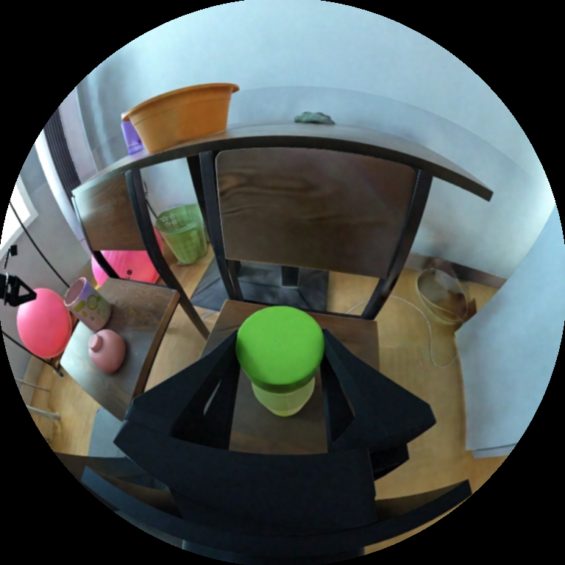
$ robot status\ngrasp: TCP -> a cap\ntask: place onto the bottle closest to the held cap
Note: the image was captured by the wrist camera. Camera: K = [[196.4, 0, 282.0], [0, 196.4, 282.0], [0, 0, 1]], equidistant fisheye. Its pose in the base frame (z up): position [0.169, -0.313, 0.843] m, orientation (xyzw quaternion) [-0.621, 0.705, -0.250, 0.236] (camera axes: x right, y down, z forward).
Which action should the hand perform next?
Tilt the cap's rear end 4.0° toward the bottom of the picture, pivoting on its lower end. Move the cap 4.7 mm toward the top of the picture. Then slide it straight on.
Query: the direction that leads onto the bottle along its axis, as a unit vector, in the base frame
[0.00, 0.00, -1.00]
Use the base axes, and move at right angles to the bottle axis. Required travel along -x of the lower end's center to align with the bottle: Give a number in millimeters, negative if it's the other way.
-4.7
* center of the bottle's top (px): [282, 372]
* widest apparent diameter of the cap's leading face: 77 px
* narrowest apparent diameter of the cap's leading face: 69 px
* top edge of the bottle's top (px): [282, 352]
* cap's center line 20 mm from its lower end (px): [279, 342]
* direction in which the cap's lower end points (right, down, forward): [0.02, 0.70, 0.72]
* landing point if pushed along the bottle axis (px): [282, 377]
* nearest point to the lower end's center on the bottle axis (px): [280, 349]
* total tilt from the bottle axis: 4.0°
